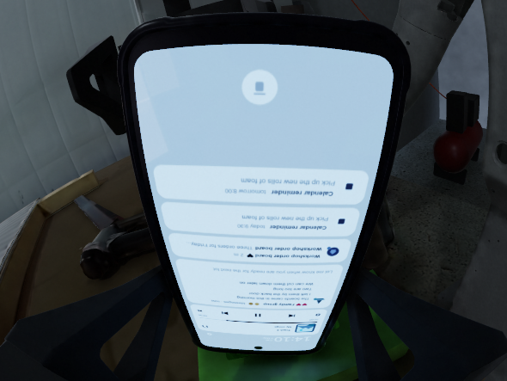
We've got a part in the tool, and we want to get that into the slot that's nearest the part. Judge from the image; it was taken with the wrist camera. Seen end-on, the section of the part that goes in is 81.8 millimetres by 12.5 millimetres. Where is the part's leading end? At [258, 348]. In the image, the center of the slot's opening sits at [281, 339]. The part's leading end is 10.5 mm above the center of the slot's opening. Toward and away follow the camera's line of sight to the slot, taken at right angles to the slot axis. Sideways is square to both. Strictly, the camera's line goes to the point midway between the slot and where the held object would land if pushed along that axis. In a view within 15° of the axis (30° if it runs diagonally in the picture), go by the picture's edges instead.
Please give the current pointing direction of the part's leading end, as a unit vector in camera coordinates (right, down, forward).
[-0.02, 0.89, 0.45]
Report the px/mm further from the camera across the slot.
1.2
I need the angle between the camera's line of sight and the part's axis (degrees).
23
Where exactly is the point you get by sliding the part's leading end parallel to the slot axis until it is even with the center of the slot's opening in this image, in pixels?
[262, 353]
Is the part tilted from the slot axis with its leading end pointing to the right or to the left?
left
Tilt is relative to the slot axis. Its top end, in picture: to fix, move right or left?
left
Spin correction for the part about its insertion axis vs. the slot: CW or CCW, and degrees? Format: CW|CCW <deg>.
CCW 13
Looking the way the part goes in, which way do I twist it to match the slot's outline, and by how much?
Counterclockwise, 13°
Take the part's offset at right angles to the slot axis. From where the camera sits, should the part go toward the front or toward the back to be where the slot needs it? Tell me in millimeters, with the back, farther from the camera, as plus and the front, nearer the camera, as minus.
+3.2 mm
